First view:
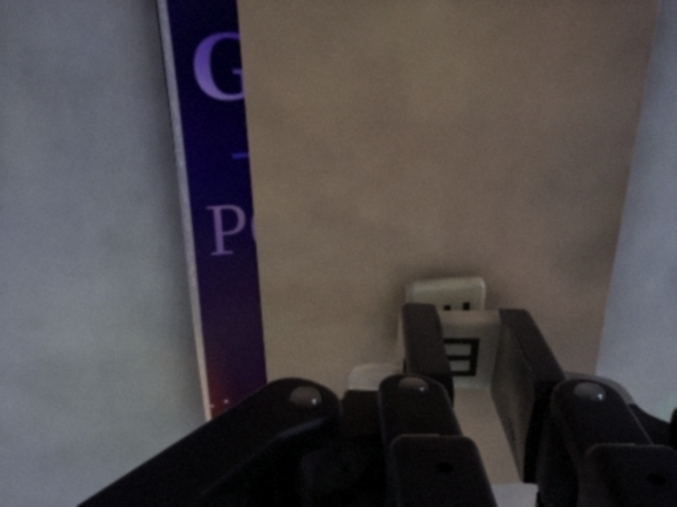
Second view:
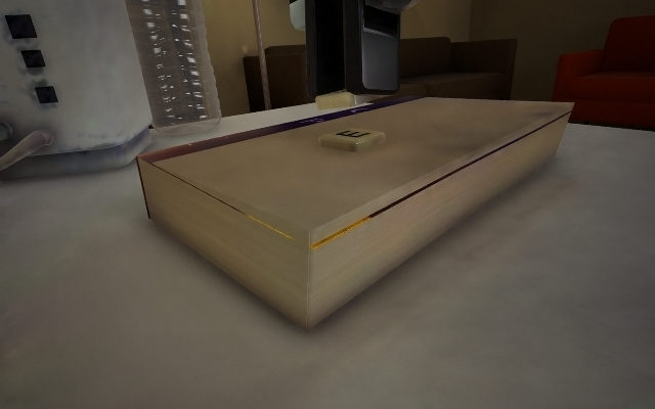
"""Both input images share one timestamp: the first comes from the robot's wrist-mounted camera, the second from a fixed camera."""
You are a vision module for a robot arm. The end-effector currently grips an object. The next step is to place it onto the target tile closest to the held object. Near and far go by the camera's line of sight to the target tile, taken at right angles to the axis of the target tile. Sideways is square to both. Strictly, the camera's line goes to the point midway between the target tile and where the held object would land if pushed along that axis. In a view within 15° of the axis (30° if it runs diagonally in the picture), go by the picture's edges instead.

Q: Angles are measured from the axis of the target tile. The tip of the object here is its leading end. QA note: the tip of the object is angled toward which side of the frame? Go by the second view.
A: Right

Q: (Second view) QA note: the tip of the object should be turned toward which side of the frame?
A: Left

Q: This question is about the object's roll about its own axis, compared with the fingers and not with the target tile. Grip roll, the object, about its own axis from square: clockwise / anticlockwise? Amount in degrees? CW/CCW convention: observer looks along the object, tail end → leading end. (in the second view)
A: Anticlockwise, 3°

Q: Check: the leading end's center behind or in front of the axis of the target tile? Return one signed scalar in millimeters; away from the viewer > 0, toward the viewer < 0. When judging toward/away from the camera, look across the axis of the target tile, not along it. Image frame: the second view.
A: +0.4

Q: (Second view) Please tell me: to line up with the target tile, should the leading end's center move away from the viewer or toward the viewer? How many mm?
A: Toward, 0.4 mm
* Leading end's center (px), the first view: (457, 343)
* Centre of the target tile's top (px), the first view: (446, 318)
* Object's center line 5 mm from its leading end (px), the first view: (460, 356)
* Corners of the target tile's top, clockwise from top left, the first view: (408, 287), (487, 282), (482, 348), (407, 354)
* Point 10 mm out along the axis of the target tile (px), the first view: (456, 341)
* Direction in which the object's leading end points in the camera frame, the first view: [0.02, -0.52, 0.86]
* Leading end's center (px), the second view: (351, 103)
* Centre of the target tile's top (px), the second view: (351, 133)
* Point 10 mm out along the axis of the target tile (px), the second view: (350, 107)
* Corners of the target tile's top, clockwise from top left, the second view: (316, 136), (349, 127), (387, 131), (353, 142)
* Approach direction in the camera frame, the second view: [0.06, 0.92, 0.39]
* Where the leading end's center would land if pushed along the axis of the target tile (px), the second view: (352, 133)
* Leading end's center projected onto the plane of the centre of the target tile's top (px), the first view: (446, 317)
